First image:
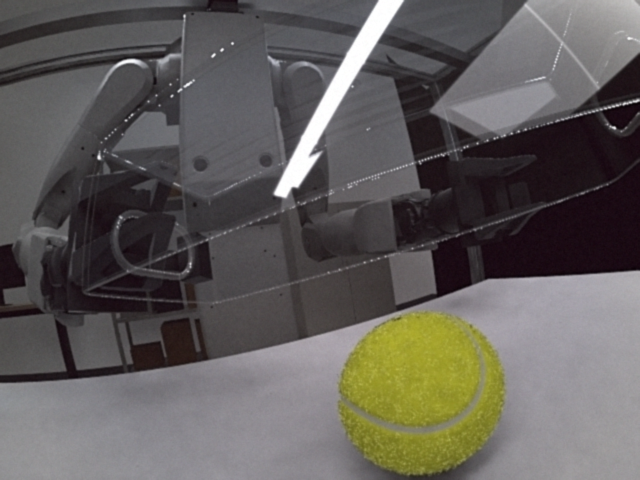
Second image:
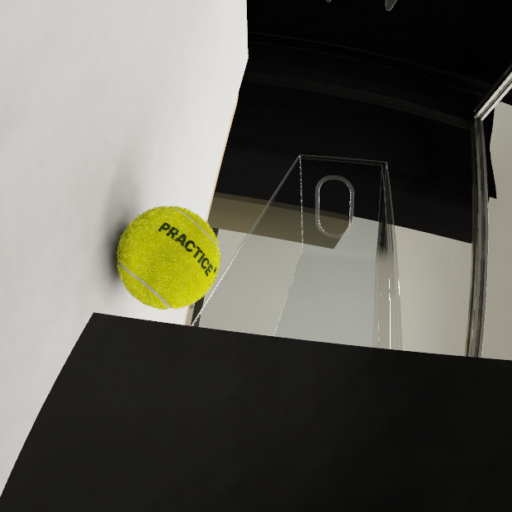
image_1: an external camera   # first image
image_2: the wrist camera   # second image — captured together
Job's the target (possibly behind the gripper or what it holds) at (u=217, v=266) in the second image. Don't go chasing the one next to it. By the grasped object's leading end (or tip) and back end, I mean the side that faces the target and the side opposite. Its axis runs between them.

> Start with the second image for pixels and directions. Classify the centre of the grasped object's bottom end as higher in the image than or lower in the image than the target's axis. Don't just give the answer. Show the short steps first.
Leading end at [268, 279], target at [217, 266]
Gap along the axis ≈ 33.0 mm
Pushed straight on, it lands at [217, 270]
Its miss has a component of 4.0 px toward the bottom of the picture
Scale that way ≈ 1.59 px/mm
Offset = 4.0 / 1.59 = 2.5 mm
Answer: Lower

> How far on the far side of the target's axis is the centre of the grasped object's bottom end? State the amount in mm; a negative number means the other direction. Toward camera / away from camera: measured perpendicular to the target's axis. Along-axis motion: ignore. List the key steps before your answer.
The second image: leading end at [268, 279], target at [217, 266]
The first image: leading end at [400, 228], target at [412, 316]
Let g be the gap along the axis, d the offset away from the second image's camera, and s the offset downward in the second image
s ≈ 2.5 mm
In the second image it looks 32.9 mm out along the axis: 0.99 g + 0.14 d = 32.9
In the first image it looks 0.2 mm across the axis (right is positive): 0.79 d - 0.62 s = 0.2
Solving: g = 32.9 mm, d = 2.2 mm
Answer: 2.2

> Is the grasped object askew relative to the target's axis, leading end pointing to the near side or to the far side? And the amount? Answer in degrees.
Far side, 13 deg

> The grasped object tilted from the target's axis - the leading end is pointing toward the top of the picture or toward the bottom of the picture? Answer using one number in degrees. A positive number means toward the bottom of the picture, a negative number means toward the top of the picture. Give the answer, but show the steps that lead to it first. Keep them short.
Leading end at [268, 279]
50 mm back along its center line: [348, 286]
If it were straight, that would be at [345, 294]
The difference has a component of 7.8 px toward the top of the picture
At about 1.61 px/mm, that's 7.8 / 1.61 = 4.8 mm
Its back end leans asin(4.8 / 50) = 6° that way, so its leading end points toward the bottom of the picture
Answer: 6

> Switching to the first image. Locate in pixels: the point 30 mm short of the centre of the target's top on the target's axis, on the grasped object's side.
[401, 237]

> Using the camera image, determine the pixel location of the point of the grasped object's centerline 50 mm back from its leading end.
[363, 117]

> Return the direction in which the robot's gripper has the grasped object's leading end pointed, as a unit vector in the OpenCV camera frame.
[0.20, 0.94, -0.28]

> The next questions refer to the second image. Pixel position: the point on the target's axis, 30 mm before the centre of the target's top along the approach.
[264, 275]

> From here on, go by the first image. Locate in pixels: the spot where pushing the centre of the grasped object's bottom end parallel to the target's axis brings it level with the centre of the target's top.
[413, 319]

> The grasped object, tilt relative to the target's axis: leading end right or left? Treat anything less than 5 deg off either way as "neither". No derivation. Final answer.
Right
